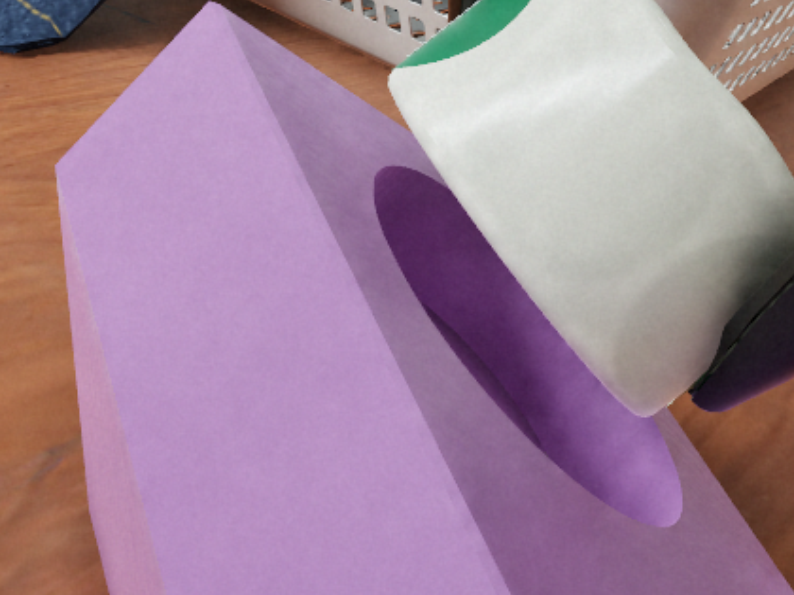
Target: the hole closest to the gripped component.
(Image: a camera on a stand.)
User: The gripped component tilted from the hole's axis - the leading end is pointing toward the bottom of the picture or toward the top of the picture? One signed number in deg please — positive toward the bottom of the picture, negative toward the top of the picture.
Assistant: -4
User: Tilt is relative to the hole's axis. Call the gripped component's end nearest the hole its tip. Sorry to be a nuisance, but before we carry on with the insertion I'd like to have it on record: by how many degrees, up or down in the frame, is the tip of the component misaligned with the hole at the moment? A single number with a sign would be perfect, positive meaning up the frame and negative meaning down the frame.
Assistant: +4°
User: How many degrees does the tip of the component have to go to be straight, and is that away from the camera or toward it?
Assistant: 9°, away from the camera
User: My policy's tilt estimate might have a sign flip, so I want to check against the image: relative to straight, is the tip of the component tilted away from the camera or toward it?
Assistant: The tip is tilted toward the camera.
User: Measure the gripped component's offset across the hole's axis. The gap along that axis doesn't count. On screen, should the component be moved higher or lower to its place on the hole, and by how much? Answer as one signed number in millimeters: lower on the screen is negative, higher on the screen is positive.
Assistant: -9.7 mm
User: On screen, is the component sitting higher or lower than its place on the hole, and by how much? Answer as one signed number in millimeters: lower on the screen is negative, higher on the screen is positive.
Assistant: +9.7 mm
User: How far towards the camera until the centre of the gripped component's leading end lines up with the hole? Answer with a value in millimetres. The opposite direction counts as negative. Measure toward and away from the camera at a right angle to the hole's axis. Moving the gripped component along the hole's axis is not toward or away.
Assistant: +3.5
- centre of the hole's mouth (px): (534, 331)
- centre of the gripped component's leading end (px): (515, 247)
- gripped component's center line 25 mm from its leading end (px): (673, 128)
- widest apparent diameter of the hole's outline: 460 px
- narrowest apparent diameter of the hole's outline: 123 px
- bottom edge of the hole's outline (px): (682, 503)
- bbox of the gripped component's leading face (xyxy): [382, 78, 642, 422]
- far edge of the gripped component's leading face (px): (527, 243)
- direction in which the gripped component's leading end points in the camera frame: [-0.80, 0.60, 0.07]
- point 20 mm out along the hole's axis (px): (658, 227)
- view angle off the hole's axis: 75°
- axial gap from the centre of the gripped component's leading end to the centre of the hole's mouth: 4.4 mm
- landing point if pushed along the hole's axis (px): (490, 269)
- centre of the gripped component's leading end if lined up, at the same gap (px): (561, 309)
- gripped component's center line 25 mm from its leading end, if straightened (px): (665, 114)
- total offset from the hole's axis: 10.3 mm
